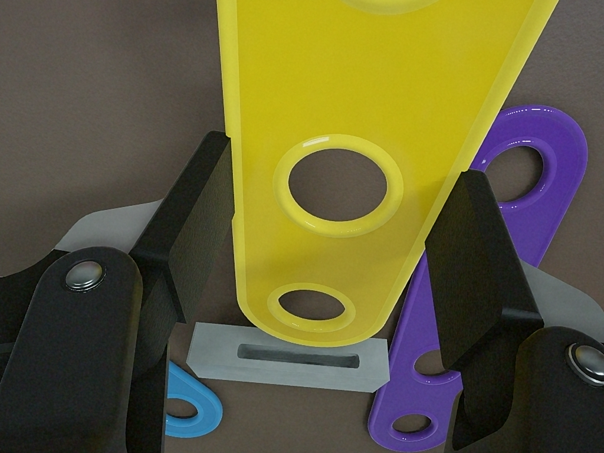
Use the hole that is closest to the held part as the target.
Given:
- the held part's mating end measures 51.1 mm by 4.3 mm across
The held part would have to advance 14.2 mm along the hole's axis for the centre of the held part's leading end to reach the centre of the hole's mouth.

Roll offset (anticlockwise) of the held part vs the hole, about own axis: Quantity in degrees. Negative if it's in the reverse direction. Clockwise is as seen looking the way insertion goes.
-5

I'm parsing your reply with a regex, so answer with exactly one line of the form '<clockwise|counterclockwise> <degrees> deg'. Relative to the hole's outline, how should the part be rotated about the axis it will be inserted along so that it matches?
counterclockwise 5 deg

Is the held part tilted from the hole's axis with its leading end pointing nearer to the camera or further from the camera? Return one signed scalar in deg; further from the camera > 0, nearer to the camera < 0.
-10

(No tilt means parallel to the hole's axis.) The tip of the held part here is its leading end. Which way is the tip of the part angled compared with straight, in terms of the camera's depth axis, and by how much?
Toward the camera, 10°

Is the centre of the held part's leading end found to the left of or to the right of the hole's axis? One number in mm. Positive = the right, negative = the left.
+0.5

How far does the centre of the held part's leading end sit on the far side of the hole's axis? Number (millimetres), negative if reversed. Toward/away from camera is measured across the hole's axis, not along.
+2.4
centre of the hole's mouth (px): [298, 355]
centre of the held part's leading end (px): [303, 341]
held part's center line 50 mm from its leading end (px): [320, 263]
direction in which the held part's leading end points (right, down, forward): [-0.10, 0.70, 0.71]
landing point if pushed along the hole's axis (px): [301, 350]
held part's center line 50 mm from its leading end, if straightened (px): [317, 288]
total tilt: 10°
